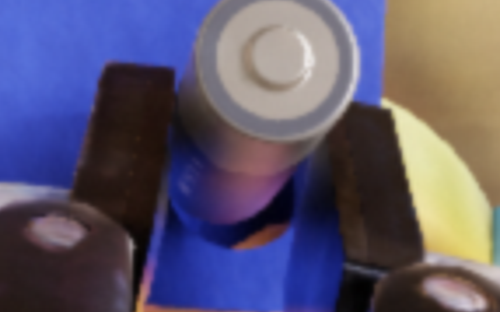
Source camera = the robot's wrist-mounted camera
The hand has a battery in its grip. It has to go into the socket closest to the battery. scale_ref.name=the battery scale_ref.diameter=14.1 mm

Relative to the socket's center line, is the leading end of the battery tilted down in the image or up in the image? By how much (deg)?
0.4 deg down

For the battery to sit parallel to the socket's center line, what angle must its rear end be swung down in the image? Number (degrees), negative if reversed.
0.4

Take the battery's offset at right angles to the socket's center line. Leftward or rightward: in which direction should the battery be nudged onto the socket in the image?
Rightward

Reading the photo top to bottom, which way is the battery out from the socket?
Toward the top
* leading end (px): (219, 160)
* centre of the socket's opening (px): (238, 176)
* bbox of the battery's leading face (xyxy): [156, 97, 283, 224]
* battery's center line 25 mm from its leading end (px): (245, 115)
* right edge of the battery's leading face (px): (283, 161)
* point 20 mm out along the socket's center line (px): (259, 145)
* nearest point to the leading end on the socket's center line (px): (240, 174)
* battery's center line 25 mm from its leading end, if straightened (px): (244, 117)
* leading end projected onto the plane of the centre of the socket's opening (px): (218, 162)
